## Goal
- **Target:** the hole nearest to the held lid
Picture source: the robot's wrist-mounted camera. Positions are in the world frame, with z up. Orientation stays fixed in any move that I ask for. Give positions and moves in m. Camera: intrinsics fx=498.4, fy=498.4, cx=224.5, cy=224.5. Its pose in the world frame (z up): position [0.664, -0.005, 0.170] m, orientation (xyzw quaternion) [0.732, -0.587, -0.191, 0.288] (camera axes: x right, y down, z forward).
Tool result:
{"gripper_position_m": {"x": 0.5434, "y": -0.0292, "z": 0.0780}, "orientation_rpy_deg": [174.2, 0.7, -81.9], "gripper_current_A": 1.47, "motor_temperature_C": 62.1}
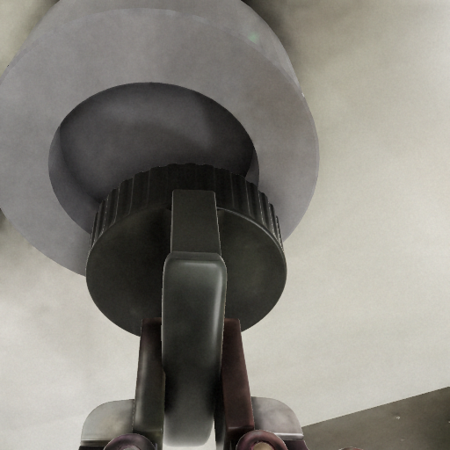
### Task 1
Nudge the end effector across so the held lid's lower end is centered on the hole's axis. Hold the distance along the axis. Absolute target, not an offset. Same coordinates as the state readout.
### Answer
{"x": 0.5670, "y": -0.0138, "z": 0.0780}
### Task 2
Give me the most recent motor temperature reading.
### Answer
62.1 C
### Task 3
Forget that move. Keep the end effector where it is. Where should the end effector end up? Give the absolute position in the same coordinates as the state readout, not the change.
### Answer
{"x": 0.5434, "y": -0.0292, "z": 0.0780}
